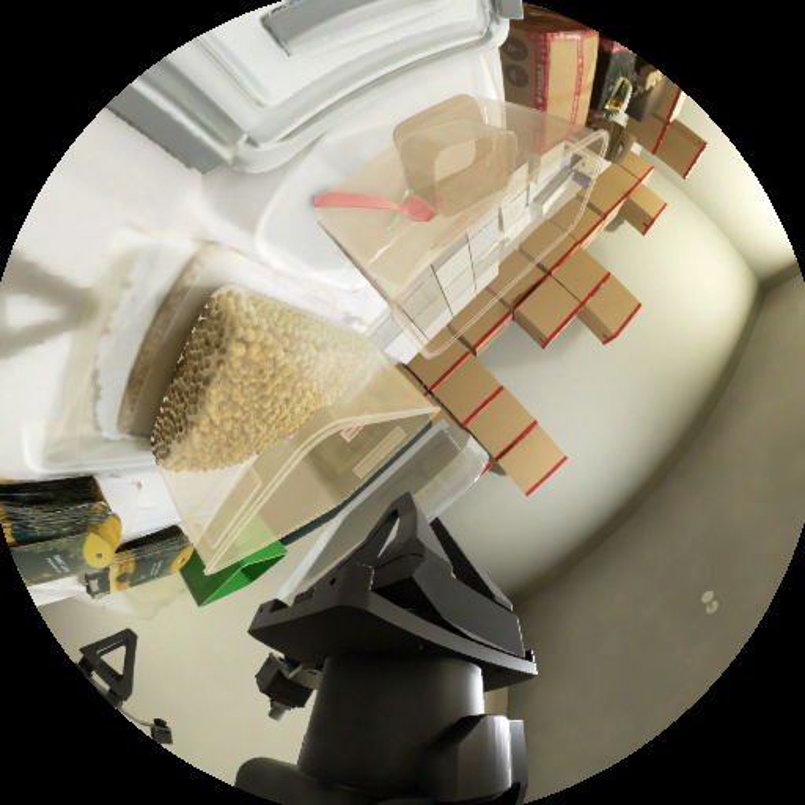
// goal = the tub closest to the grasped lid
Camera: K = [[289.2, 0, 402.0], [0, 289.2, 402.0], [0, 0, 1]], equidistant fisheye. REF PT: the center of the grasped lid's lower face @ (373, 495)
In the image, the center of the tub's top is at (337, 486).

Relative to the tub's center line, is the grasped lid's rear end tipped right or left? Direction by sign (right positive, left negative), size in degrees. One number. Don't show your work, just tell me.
5

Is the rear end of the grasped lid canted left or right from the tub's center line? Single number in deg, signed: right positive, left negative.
5

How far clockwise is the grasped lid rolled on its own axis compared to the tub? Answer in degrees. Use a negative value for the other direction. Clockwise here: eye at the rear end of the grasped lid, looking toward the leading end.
13

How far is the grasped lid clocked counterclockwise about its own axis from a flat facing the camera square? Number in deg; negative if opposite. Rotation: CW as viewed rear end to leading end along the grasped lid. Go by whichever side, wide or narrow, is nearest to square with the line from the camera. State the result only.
19

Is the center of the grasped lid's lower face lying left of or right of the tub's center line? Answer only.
right

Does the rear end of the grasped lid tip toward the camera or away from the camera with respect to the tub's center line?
away

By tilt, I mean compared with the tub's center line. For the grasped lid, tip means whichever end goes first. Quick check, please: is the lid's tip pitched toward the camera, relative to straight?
Yes
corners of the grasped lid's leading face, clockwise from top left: (338, 513), (442, 416), (476, 438), (256, 617)
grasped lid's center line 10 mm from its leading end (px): (380, 502)
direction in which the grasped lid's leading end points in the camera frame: [-0.69, -0.72, 0.05]
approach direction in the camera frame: [-0.65, -0.73, 0.23]
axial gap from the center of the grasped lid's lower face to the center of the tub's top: 29 mm
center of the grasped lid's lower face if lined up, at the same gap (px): (355, 509)
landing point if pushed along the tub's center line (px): (356, 474)
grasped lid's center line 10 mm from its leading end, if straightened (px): (379, 502)
